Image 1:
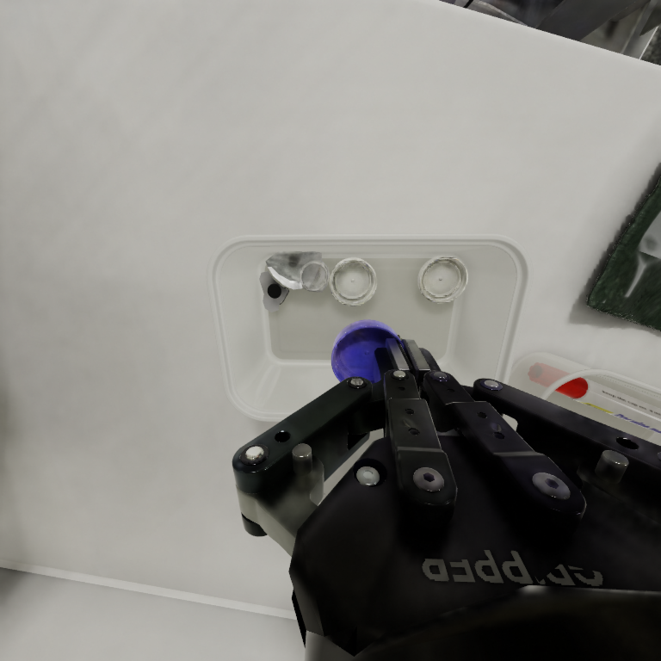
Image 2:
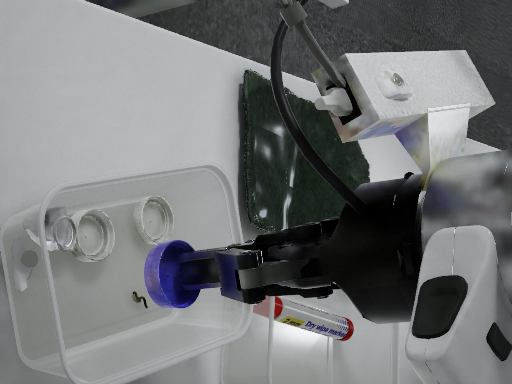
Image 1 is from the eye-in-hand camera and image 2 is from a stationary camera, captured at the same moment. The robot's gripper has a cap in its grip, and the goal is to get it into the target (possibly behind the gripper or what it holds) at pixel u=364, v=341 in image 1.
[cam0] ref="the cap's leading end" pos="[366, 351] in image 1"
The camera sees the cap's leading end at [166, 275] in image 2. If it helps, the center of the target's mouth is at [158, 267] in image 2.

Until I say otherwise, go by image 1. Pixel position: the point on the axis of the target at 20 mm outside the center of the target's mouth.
[367, 356]

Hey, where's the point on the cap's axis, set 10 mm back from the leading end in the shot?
[368, 360]

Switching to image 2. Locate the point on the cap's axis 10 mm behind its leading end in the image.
[179, 274]

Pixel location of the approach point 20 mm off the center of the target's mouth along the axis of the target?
[184, 264]

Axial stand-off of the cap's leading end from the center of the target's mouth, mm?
3 mm

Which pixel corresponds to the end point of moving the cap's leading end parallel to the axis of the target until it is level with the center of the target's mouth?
[161, 275]

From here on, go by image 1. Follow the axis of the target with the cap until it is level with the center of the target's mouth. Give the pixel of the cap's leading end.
[366, 349]

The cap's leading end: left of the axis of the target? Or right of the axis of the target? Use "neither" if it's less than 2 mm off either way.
neither

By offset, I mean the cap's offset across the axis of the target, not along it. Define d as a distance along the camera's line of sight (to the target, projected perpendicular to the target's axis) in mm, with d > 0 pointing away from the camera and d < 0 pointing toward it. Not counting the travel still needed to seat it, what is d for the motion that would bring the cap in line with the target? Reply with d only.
-5

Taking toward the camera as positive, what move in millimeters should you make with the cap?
5 mm
